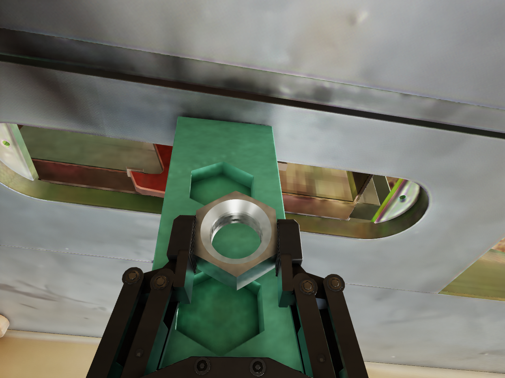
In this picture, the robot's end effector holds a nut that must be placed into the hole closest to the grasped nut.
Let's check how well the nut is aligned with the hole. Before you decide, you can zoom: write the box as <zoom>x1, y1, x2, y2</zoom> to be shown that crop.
<zoom>110, 148, 340, 378</zoom>
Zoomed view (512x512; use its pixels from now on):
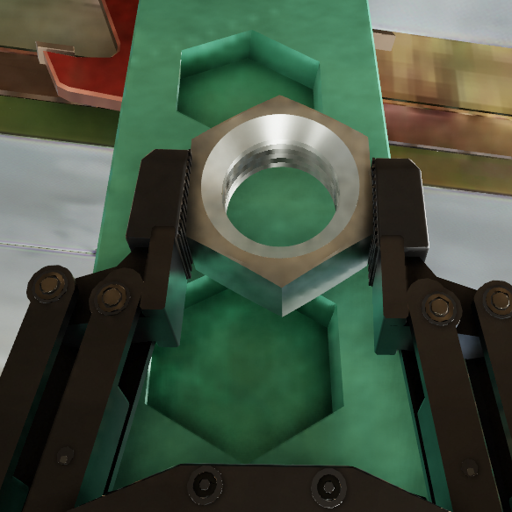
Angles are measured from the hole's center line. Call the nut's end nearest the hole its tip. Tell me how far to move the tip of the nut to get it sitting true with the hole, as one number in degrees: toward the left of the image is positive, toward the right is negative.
6°
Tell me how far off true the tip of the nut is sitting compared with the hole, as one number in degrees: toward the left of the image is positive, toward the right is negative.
-6°
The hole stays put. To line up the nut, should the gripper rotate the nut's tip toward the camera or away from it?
Rotate the tip 12° toward the camera.
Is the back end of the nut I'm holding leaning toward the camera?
Yes.
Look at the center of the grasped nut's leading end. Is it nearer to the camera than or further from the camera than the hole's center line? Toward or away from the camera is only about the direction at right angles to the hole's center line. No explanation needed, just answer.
Further
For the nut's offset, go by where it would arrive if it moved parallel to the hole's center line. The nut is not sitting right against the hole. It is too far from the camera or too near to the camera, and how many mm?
Too far from the camera, by 19.4 mm.
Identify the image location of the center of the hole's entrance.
(247, 350)
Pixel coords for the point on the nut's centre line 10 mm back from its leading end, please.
(281, 202)
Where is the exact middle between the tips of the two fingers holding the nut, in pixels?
(283, 171)
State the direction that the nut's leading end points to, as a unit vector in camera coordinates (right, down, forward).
[-0.03, 0.53, 0.84]
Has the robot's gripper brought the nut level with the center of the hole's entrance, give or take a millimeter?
No
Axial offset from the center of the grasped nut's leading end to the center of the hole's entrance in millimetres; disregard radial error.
17.6 mm
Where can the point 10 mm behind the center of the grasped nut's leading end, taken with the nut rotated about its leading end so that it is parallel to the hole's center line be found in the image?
(288, 194)
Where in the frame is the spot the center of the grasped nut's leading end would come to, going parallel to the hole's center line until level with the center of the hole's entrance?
(270, 267)
